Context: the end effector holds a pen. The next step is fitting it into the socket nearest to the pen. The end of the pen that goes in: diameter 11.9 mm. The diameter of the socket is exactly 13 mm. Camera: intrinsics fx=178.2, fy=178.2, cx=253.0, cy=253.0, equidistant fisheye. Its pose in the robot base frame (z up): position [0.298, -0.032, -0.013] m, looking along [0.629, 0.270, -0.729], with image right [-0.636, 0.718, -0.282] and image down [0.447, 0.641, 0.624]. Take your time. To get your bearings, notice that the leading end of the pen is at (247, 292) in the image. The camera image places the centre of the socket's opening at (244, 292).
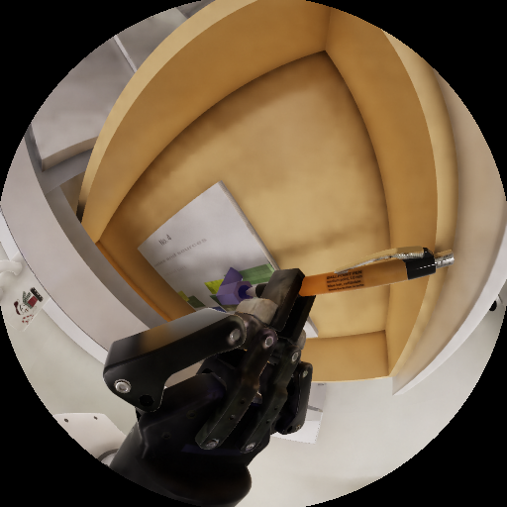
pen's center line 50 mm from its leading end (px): (297, 287)
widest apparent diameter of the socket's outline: 15 px
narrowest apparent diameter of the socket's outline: 13 px
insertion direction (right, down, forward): [-0.53, 0.26, 0.81]
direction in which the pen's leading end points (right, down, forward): [-0.64, 0.22, 0.74]
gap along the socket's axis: 9.1 mm
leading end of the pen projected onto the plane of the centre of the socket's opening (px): (241, 293)
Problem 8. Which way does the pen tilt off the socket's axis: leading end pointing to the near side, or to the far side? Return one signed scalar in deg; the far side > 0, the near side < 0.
-7
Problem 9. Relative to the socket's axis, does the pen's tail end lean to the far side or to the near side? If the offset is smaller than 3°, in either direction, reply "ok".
far side
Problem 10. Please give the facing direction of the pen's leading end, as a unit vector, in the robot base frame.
[0.97, -0.12, -0.22]
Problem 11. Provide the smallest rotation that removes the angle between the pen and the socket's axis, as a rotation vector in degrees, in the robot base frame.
[2, 3, 7]
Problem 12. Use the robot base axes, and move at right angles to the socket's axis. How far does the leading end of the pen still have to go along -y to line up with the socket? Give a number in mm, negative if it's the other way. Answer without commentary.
-1.8
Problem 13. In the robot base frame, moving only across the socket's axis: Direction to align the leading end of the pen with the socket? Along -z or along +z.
-z
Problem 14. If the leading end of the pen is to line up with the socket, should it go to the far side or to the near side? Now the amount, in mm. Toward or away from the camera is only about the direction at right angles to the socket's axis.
far side, 2.8 mm
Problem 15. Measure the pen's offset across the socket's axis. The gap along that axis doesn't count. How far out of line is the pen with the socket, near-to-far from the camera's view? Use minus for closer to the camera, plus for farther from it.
-2.8 mm
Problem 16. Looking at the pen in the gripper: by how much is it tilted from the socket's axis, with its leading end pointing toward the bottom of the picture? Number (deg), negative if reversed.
-2
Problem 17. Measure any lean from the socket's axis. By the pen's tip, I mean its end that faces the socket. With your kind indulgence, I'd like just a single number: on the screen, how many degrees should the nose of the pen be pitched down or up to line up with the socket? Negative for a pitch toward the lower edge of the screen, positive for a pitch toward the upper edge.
-2°
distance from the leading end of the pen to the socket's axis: 2.9 mm
